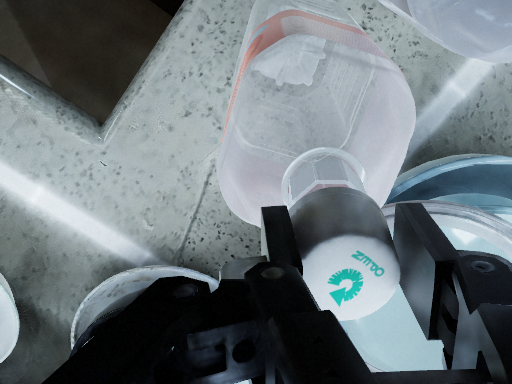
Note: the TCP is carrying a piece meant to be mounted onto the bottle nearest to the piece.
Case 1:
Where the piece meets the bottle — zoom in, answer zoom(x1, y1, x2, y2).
zoom(230, 140, 430, 340)
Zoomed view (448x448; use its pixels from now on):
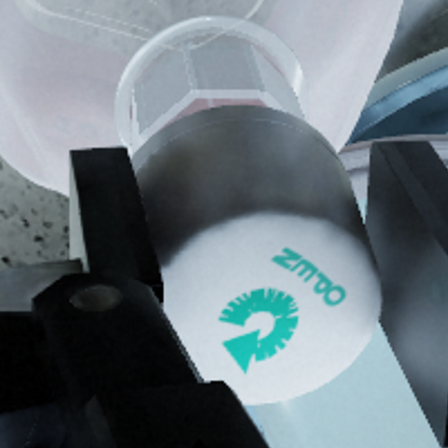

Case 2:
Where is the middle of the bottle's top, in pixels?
(223, 169)

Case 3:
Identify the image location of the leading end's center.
(229, 209)

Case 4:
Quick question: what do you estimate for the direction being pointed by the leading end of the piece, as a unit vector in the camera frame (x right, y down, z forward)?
[-0.04, -0.48, 0.87]

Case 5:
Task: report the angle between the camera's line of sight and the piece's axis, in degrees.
34 degrees

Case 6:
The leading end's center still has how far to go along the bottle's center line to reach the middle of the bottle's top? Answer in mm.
20.4 mm

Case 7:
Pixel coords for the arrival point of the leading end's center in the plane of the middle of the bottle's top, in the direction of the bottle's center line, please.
(215, 144)

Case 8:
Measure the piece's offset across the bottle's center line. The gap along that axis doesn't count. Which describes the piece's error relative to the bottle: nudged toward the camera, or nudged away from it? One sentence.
It's nudged toward the camera.

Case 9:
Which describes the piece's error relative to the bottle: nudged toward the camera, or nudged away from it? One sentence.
It's nudged toward the camera.

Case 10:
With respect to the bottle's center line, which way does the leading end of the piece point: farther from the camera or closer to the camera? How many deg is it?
closer, 5 degrees

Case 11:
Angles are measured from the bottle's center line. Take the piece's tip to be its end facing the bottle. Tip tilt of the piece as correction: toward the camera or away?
As correction, the tip should be tilted 5° away from the camera.
